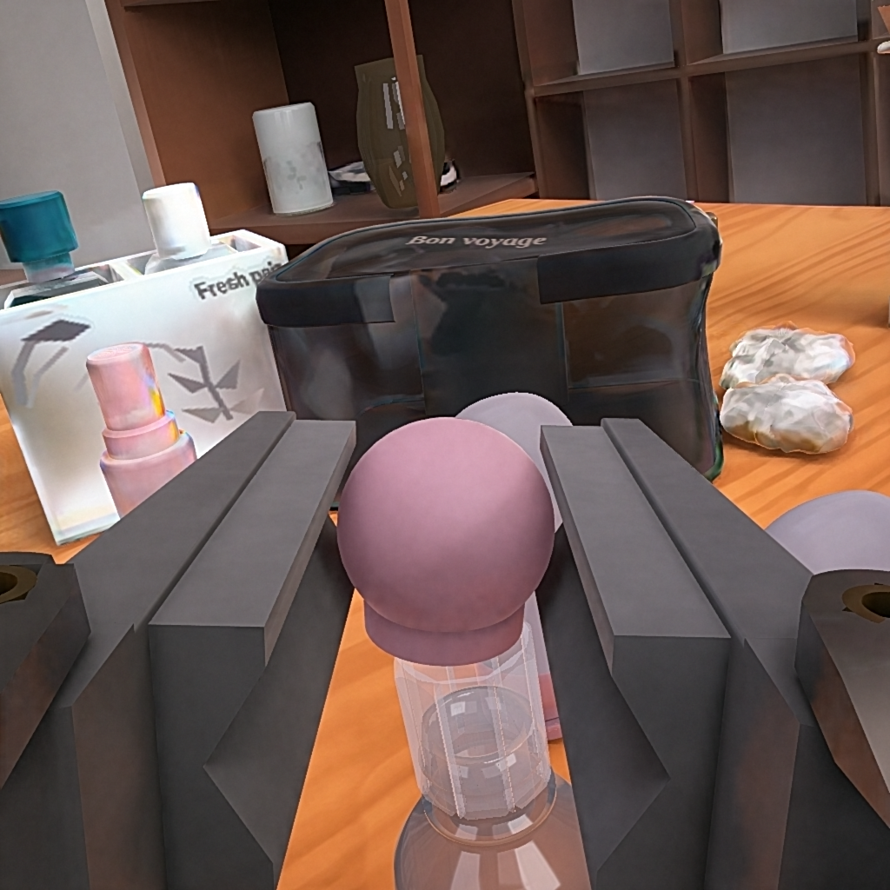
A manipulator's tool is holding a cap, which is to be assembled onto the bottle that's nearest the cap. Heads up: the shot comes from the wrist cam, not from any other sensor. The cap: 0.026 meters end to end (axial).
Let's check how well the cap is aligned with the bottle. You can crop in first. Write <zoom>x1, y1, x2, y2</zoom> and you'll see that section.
<zoom>220, 350, 620, 750</zoom>
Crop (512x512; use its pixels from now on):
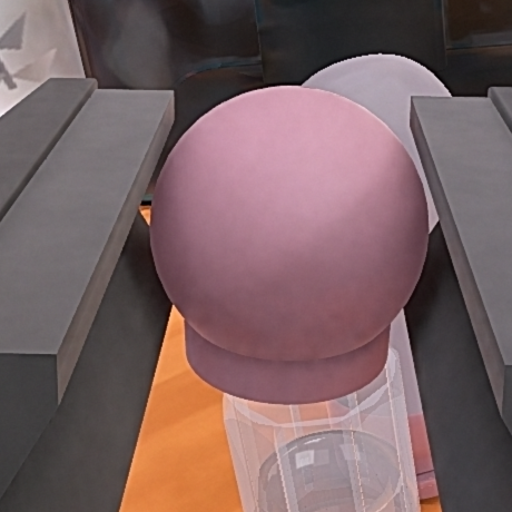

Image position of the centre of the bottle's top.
(310, 372)

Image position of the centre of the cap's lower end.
(286, 349)

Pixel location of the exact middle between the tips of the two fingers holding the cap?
(290, 202)

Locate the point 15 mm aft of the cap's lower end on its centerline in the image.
(289, 204)

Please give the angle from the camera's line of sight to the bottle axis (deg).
55 degrees

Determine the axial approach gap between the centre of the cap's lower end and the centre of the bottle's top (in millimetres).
4.8 mm

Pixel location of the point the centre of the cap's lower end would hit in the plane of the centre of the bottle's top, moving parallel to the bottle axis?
(294, 390)

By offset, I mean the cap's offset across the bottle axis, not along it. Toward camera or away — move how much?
2.4 mm away from the camera.

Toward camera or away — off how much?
2.4 mm toward the camera.

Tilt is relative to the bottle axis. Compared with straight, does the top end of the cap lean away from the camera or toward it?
away

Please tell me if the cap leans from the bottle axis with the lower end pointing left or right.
left

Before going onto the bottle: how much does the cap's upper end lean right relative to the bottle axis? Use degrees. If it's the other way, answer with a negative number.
10

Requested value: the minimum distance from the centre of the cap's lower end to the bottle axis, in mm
3.0 mm
